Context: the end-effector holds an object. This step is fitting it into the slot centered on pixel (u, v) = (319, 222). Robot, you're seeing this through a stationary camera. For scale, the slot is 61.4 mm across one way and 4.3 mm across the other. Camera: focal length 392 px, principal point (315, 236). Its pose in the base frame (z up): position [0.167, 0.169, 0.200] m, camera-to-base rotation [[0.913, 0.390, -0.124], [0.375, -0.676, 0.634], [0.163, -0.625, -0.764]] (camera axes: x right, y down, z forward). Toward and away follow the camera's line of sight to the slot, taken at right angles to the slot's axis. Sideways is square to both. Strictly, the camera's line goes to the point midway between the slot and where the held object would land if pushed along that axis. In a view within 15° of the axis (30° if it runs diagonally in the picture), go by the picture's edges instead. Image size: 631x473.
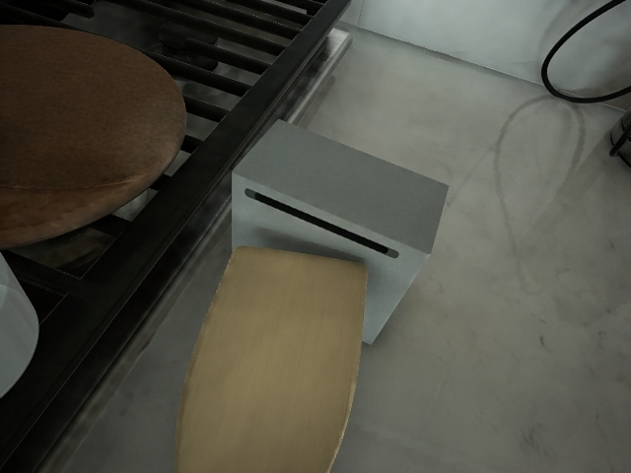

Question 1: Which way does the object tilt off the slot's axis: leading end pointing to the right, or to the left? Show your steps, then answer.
Leading end at (300, 253)
50 mm back along its center line: (273, 365)
If it were straight, that would be at (245, 351)
The difference has a component of 31.8 px to the right
At about 2.75 px/mm, that's 31.8 / 2.75 = 11.6 mm
Its rear end leans asin(11.6 / 50) = 13° that way, so its leading end points to the left
Answer: left

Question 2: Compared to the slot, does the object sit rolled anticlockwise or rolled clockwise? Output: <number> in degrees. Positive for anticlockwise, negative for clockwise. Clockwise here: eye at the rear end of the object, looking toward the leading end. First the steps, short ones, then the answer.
Across its leading end, its midline runs from (241, 244) to (362, 262)
Matched to the slot, that would run from (240, 239) to (361, 267)
So it's rolled about 9° anticlockwise
Answer: 9

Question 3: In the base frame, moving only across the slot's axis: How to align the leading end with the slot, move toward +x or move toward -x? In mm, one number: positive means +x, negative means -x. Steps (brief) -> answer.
Move to the right ≈ 0.5 mm, along [0.98, 0.00, -0.17]
Move further from the camera ≈ -15.6 mm, along [-0.17, 0.00, -0.98]
x: 0.5 × 0.98 + -15.6 × -0.17 = 3.1 mm
Answer: 3.1

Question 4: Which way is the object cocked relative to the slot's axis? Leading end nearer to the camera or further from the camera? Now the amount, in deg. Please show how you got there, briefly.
If it were straight, the object would be seen about 54° from end-on
It's seen about 58° from end-on
Its rear end leans 58 - 54 = 4° further from the camera, so its leading end points nearer to the camera
Answer: 4 deg nearer

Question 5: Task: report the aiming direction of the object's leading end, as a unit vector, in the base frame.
[-0.22, 0.97, 0.09]

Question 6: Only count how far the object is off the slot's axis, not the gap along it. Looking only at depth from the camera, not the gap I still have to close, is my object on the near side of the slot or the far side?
It's on the far side.

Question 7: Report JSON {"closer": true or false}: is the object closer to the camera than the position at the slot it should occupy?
{"closer": false}

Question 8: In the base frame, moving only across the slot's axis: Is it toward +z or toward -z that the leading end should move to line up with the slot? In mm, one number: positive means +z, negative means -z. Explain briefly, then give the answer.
Move to the right ≈ 0.5 mm, along [0.98, 0.00, -0.17]
Move further from the camera ≈ -15.6 mm, along [-0.17, 0.00, -0.98]
z: 0.5 × -0.17 + -15.6 × -0.98 = 15.2 mm
Answer: 15.2

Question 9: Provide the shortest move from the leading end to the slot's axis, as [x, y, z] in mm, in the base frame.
[3.1, 0.0, 15.3]
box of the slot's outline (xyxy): [254, 191, 389, 254]
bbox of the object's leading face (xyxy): [240, 242, 363, 264]
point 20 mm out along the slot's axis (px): (300, 256)
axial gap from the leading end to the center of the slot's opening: 7.4 mm
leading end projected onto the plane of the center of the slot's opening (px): (307, 242)
